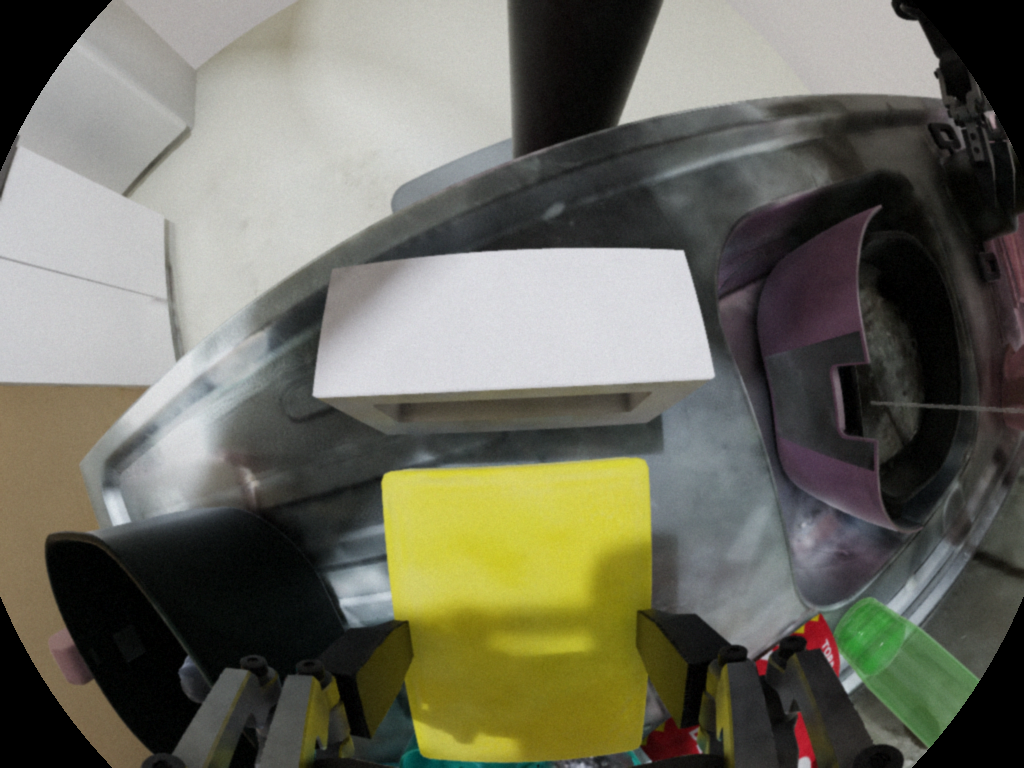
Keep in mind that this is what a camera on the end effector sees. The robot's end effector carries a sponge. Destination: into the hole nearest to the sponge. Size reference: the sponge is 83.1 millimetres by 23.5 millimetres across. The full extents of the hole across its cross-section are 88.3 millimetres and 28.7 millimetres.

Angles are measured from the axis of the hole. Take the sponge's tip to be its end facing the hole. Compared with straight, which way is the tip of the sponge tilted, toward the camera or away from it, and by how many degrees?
Toward the camera, 7°
